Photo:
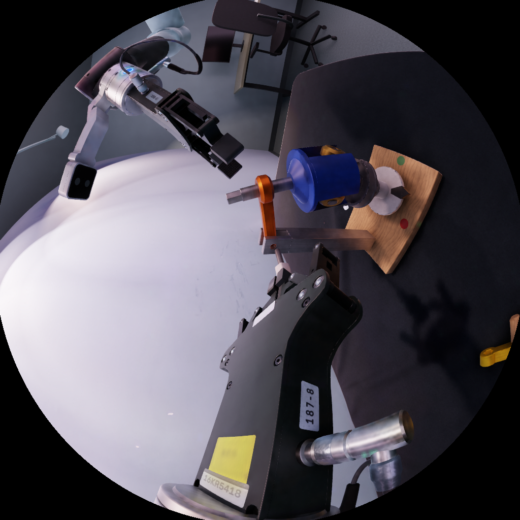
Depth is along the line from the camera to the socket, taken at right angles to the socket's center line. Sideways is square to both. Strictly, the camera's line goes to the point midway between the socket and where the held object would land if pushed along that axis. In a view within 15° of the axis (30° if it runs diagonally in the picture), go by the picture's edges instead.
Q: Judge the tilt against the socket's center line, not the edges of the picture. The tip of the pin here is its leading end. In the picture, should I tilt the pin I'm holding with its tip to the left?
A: Yes
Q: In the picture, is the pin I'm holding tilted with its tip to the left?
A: No
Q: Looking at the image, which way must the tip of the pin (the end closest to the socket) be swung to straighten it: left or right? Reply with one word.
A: left
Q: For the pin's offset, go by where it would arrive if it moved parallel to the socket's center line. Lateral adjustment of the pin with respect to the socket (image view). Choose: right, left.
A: Left
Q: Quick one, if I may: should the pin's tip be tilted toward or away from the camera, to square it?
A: Toward
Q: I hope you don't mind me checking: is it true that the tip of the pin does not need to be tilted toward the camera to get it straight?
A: No
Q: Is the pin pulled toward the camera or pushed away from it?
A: pushed
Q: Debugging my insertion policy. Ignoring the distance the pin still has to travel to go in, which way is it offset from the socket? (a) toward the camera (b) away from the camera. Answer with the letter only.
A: b
